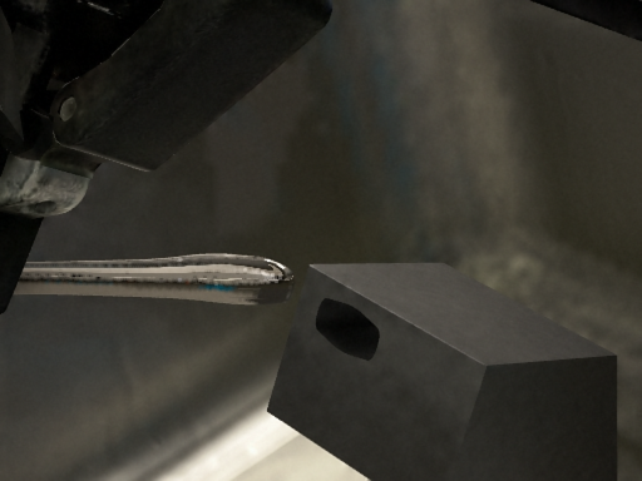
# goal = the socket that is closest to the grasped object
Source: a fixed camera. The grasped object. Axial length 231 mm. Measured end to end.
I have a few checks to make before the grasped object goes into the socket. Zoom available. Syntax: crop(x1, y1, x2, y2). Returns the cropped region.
crop(60, 80, 440, 460)
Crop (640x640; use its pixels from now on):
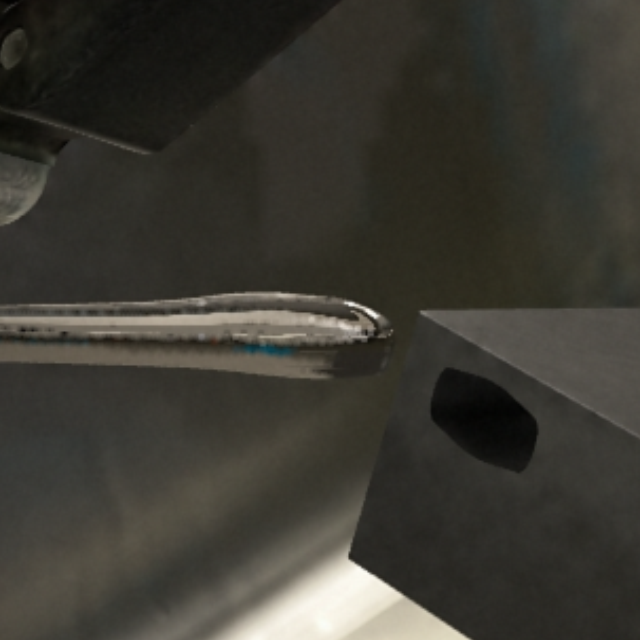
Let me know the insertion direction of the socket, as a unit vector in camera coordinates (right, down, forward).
[0.69, 0.00, 0.73]
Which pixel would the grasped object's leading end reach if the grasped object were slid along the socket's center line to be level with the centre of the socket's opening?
(462, 333)
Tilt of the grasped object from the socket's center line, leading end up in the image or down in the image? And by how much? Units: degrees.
down, 1°
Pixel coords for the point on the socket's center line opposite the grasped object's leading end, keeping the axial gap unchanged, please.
(397, 423)
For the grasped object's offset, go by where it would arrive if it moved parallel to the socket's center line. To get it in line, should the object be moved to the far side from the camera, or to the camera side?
To the camera side, 4 mm.
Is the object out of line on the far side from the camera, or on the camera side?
On the far side from the camera, 4 mm.
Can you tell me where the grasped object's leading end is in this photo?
(376, 335)
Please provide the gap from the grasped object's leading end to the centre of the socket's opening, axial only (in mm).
20 mm
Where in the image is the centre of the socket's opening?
(483, 419)
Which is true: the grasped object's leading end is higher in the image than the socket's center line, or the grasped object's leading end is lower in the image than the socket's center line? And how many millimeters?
higher, 14 mm
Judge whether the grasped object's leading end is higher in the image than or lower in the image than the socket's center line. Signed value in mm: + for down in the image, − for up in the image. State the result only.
-14
